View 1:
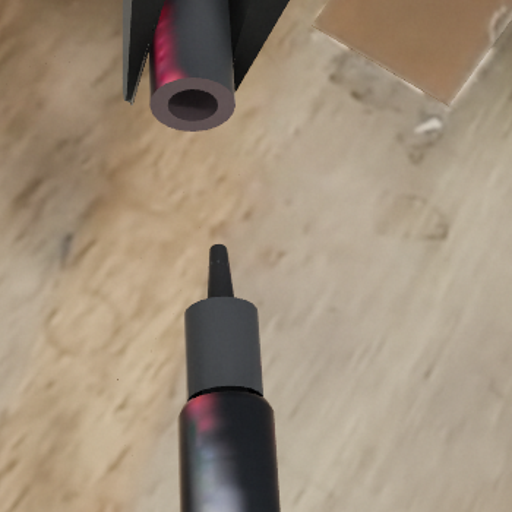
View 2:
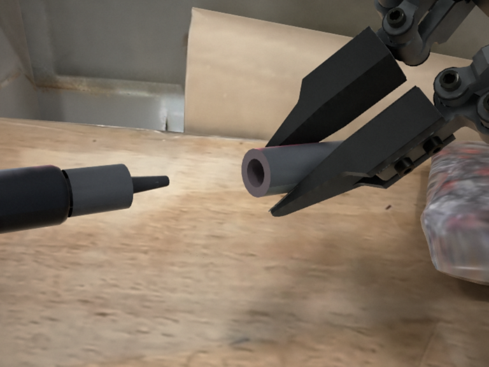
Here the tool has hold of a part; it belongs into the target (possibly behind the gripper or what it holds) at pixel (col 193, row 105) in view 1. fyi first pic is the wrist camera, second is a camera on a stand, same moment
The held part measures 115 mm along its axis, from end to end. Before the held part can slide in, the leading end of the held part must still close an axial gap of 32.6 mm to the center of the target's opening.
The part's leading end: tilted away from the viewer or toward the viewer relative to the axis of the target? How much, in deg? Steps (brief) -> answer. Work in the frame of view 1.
If it were straight, the part would be seen about 58° from end-on
It's seen about 59° from end-on
Its rear end leans 59 - 58 = 1° away from the viewer, so its leading end points toward the viewer
=> 1° toward
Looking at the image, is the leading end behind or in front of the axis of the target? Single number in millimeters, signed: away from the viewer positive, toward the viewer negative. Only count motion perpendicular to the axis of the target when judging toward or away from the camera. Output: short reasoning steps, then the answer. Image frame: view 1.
View 1: leading end at x=218, y=247, target at x=193, y=105
View 2: leading end at x=167, y=180, target at x=255, y=173
Let g be the gap along the axis, d the offset away from view 1's camera, and s the offset to the right in view 1
s ≈ 3.1 mm
In view 1 it looks 23.1 mm out along the axis: 0.78 g + 0.63 d - 0.01 s = 23.1
In view 2 it looks -0.9 mm across the axis (down is positive): 0.81 d + 0.59 s = -0.9
Solving: g = 32.4 mm, d = -3.4 mm
=> -3.4
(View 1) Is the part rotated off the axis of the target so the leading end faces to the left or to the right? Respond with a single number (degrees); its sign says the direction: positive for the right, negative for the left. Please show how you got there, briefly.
Leading end at x=218, y=247
30 mm back along its center line: x=226, y=417
If it were straight, that would be at x=227, y=416
The difference has a component of 1.3 px to the left
At about 6.69 px/mm, that's 1.3 / 6.69 = 0.2 mm
Its rear end leans asin(0.2 / 30) = 0° that way
=> 0
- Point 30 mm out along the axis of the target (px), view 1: x=199, y=245
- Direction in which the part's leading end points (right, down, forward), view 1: [-0.11, -0.87, 0.48]
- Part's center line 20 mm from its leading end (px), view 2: x=95, y=189
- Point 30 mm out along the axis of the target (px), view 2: x=169, y=183
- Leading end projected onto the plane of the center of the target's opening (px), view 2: x=263, y=169
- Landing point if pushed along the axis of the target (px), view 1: x=209, y=92
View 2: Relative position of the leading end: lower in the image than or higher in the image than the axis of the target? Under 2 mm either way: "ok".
ok
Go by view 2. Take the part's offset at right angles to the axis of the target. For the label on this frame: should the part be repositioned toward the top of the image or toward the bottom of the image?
Bottom
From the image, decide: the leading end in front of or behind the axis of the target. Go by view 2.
In front
